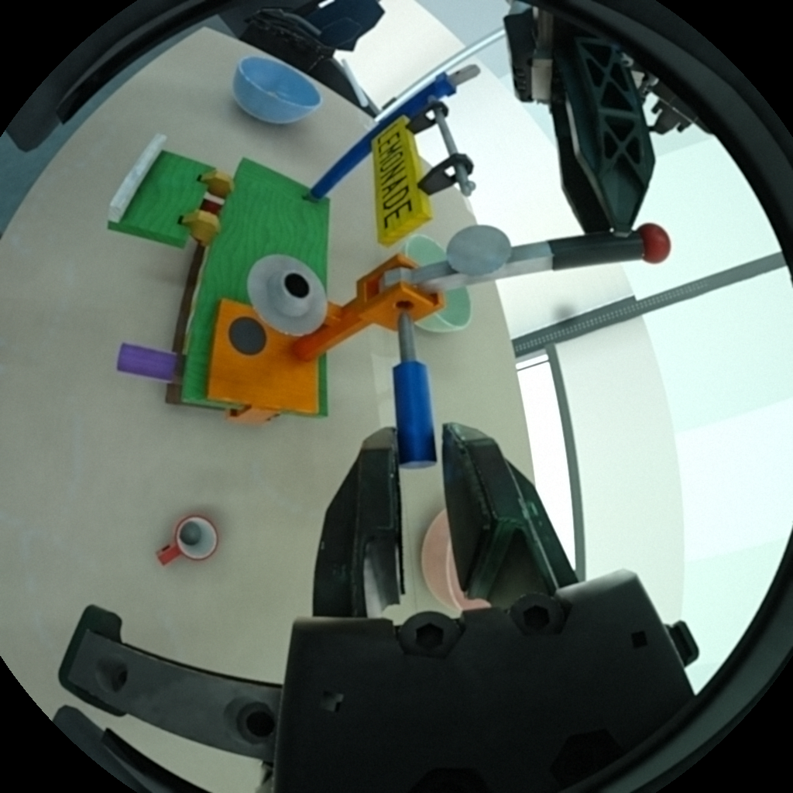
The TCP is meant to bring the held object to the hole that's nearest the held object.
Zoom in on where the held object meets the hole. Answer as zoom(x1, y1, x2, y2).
zoom(320, 260, 450, 390)
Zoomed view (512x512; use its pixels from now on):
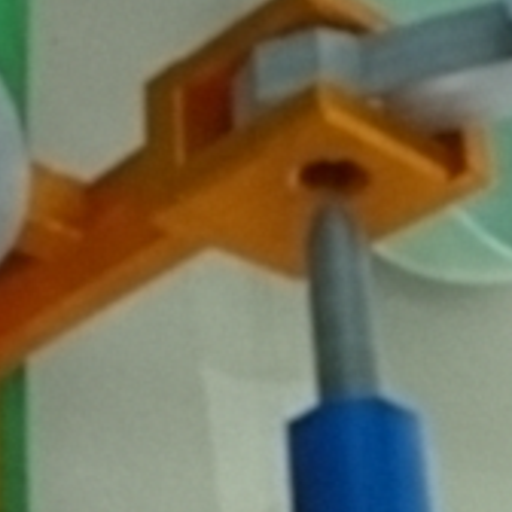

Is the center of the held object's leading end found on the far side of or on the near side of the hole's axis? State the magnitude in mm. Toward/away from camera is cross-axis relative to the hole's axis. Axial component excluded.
Far side, 0.2 mm

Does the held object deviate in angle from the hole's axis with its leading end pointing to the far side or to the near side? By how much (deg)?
Far side, 9 degrees

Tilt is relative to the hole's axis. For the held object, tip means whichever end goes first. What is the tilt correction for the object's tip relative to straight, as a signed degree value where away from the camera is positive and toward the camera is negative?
-9°

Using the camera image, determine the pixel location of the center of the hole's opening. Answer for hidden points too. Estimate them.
[330, 179]

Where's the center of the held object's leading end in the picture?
[331, 211]

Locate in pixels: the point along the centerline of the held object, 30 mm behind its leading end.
[357, 485]

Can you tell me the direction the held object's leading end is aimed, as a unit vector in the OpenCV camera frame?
[-0.06, -0.91, 0.40]

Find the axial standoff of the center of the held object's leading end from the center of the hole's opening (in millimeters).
3.7 mm

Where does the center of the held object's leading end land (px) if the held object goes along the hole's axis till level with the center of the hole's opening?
[328, 180]

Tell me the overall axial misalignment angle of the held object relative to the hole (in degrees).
9 degrees
